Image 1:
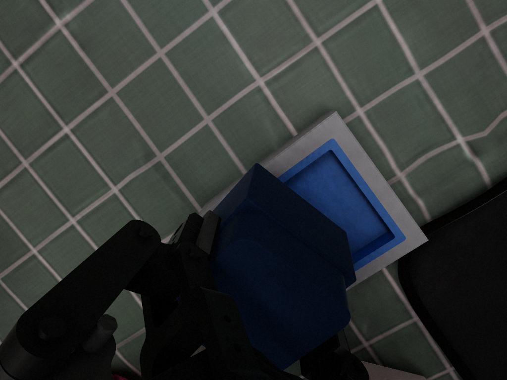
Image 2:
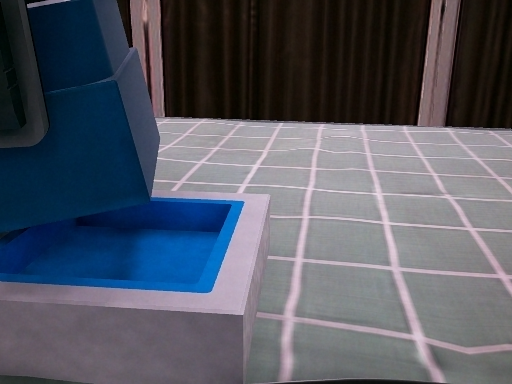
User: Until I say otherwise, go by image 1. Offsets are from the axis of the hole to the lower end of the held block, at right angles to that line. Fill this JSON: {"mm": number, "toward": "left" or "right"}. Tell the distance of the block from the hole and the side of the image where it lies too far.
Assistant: {"mm": 29, "toward": "left"}
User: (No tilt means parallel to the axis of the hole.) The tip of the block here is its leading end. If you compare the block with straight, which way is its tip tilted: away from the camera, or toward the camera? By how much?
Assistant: Toward the camera, 12.0 degrees
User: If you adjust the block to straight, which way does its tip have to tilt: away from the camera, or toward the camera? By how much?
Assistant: Away from the camera, 12.0 degrees
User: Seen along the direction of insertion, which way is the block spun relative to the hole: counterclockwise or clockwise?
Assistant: It's spun counterclockwise.
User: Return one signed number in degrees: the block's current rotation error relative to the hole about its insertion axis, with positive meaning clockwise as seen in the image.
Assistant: -12.3
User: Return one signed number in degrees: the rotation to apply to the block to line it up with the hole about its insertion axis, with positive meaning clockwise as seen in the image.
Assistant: 12.3
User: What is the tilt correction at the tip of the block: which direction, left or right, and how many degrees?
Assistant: Left, 2.8°
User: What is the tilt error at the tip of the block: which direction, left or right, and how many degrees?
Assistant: Right, 2.8°
